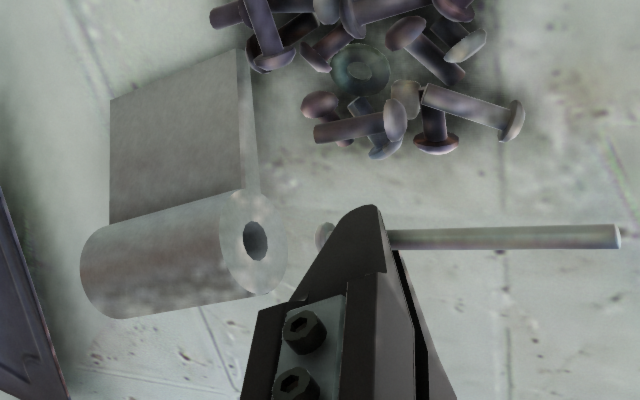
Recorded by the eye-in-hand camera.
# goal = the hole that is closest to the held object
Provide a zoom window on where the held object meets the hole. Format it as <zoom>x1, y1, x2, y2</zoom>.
<zoom>200, 100, 490, 390</zoom>
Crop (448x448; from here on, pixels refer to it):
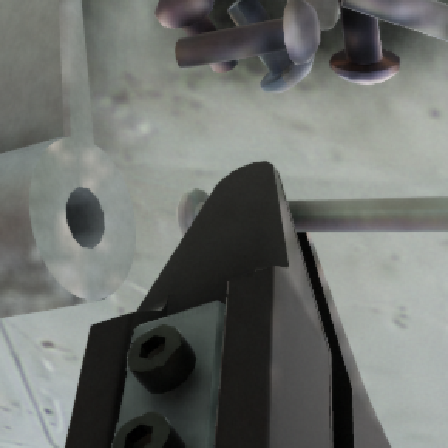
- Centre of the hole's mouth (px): [85, 217]
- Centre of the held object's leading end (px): [185, 215]
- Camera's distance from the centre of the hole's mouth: 15.4 cm
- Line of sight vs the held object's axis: 46.9°
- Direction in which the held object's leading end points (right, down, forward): [-0.73, 0.05, 0.68]
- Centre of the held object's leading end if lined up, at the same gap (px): [169, 198]
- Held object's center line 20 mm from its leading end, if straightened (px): [322, 186]
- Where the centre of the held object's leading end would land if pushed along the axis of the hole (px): [102, 233]

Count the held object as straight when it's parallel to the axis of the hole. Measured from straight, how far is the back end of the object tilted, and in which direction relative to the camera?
10.2°, toward the camera

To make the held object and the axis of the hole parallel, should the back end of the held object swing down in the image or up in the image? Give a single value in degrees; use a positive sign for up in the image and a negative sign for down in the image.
7.8

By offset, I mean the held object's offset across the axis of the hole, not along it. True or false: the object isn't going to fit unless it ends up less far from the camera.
True

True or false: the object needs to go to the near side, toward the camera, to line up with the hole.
True
